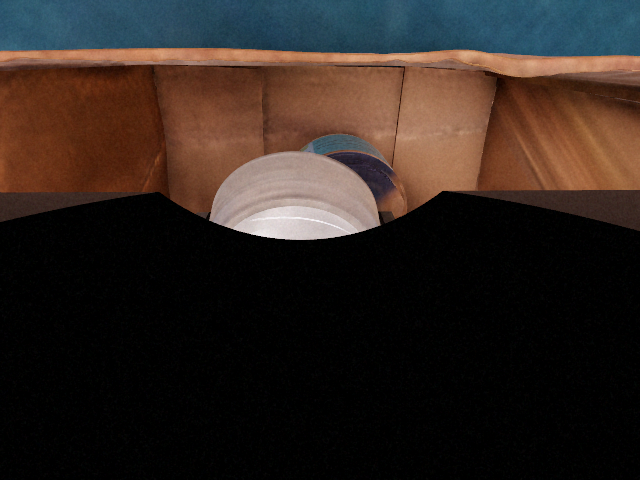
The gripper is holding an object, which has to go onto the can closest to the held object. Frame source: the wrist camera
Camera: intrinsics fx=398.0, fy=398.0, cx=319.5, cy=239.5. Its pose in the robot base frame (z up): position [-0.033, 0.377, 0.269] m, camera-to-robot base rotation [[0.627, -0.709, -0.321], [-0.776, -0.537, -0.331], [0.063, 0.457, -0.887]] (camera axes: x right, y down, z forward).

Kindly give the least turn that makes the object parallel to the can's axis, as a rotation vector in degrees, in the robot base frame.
[-8, 12, 0]
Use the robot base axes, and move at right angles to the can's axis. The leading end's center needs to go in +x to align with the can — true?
yes
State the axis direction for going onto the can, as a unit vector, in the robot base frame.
[0.00, 0.00, -1.00]
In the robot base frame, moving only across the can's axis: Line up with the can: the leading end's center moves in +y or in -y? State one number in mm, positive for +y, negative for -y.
-32
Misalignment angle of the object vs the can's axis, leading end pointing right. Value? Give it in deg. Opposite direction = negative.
3
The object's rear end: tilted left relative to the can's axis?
yes
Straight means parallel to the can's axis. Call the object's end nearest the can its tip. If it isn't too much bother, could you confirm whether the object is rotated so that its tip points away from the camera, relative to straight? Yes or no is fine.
No
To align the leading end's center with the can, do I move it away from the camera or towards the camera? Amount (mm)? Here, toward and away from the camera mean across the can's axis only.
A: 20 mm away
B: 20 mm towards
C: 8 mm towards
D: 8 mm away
A
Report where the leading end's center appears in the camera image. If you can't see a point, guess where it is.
(295, 224)
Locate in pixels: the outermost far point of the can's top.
(356, 274)
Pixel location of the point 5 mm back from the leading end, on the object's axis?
(295, 231)
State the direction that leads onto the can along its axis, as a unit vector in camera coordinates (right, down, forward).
[-0.06, -0.46, 0.89]
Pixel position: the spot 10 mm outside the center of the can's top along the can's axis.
(351, 233)
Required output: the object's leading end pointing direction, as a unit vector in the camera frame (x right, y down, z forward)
[-0.04, -0.67, 0.74]
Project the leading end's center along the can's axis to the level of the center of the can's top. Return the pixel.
(295, 197)
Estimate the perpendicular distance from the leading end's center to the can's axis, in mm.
32 mm
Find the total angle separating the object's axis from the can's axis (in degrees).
15°
